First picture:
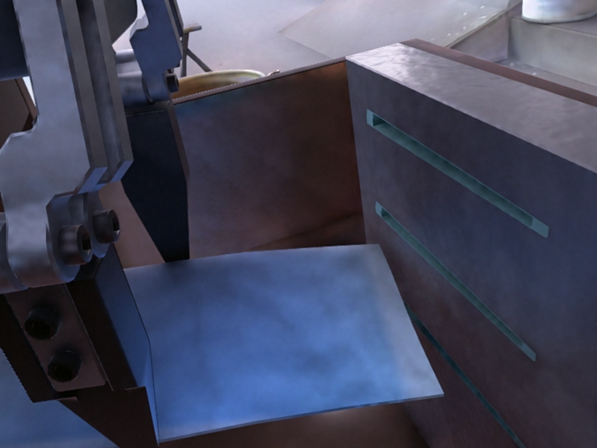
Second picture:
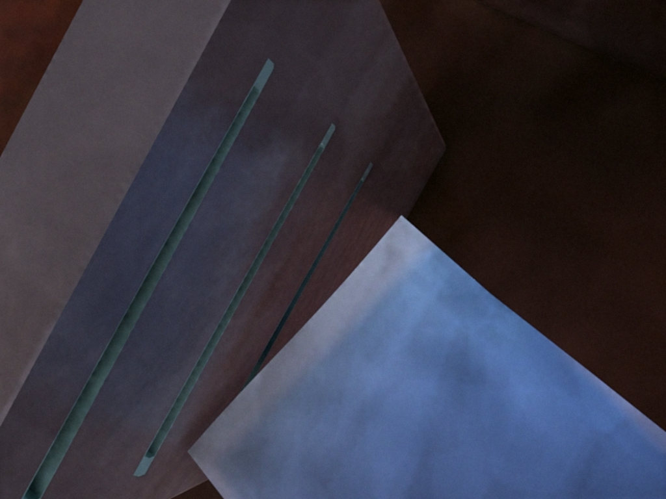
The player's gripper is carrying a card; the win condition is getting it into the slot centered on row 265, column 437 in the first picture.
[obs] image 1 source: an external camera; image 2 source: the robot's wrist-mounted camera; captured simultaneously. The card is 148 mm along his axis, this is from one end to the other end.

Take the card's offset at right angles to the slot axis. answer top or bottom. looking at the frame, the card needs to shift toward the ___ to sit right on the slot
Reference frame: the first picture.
top
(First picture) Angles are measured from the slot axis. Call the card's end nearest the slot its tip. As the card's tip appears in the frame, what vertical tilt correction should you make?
Tip tilted up
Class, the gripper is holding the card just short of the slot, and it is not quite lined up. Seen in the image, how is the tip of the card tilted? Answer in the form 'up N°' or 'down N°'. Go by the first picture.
down 13°
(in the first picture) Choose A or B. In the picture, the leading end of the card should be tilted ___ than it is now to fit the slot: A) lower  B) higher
B
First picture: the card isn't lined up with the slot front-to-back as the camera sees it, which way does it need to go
forward, toward the camera
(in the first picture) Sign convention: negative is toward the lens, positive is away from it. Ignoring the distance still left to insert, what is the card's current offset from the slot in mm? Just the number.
9.9
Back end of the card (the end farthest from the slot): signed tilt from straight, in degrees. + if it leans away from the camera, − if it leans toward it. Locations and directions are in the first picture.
8°
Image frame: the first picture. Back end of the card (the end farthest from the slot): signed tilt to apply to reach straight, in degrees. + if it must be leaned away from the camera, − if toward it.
-8°
